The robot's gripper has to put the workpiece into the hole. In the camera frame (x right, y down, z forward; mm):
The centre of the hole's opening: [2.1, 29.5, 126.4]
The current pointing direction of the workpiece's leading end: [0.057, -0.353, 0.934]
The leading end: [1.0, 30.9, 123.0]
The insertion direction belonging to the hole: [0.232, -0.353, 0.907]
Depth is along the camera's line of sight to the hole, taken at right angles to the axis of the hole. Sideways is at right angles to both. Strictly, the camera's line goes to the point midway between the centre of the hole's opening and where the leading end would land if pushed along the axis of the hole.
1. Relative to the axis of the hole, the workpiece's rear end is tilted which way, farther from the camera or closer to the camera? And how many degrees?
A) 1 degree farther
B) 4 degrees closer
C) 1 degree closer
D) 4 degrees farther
B
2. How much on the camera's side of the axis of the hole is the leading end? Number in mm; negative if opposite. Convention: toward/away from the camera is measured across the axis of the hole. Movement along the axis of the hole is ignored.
-0.2
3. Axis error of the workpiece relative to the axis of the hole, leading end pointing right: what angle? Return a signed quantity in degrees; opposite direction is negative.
-10
